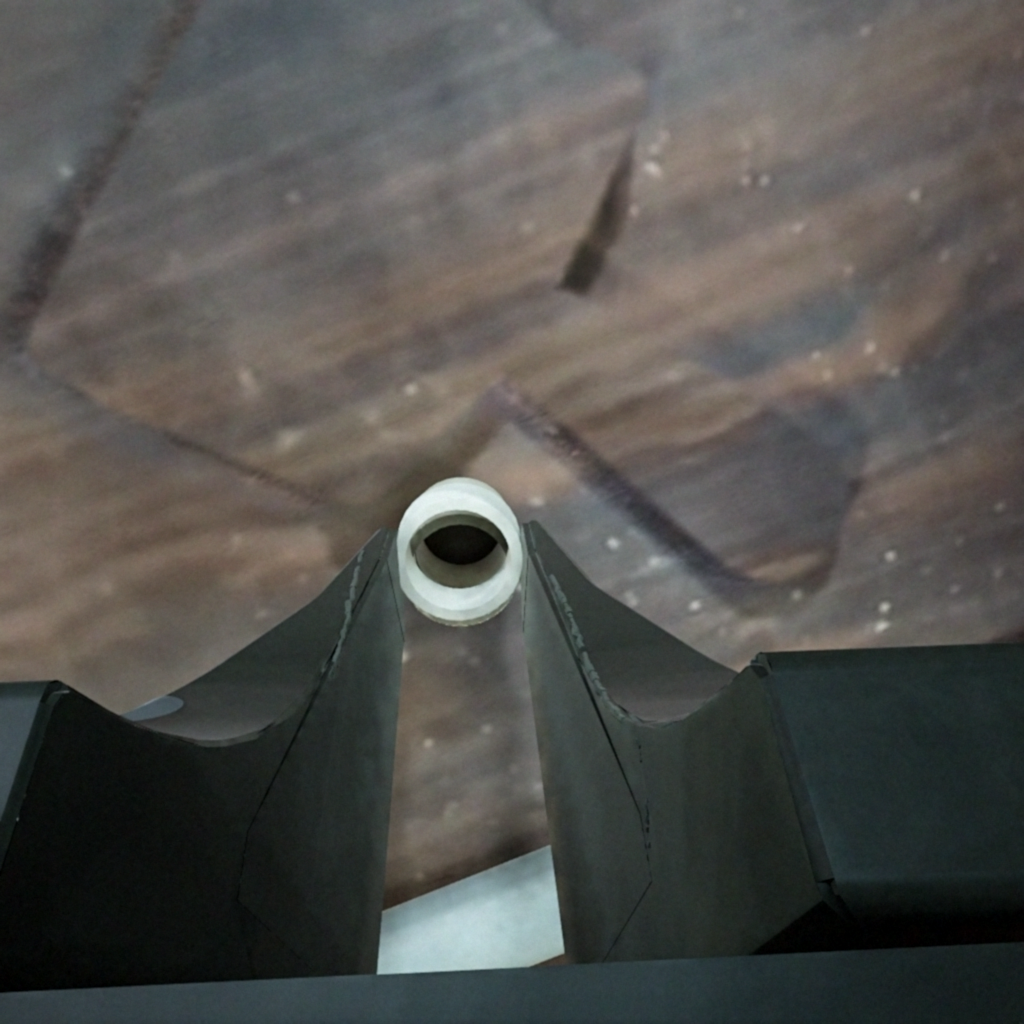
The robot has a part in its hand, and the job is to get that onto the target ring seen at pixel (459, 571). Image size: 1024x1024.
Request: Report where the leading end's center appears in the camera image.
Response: (459, 542)

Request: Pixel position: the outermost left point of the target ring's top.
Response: (399, 568)

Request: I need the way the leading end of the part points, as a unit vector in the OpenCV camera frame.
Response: [-0.04, -0.26, 0.96]

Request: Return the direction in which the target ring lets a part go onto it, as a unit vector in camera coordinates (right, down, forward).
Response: [-0.04, -0.26, 0.97]

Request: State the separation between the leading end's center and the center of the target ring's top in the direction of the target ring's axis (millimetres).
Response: 2.3 mm

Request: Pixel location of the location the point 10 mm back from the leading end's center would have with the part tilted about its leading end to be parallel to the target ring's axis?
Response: (458, 560)

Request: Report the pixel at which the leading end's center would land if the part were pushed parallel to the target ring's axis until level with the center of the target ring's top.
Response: (459, 538)

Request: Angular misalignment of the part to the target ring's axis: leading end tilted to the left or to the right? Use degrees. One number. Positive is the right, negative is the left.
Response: 0

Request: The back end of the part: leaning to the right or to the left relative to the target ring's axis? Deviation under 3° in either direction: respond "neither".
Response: neither

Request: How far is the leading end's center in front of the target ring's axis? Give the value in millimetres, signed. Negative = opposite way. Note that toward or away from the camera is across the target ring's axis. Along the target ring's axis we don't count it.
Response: 6.0

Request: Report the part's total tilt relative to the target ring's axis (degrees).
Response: 0°
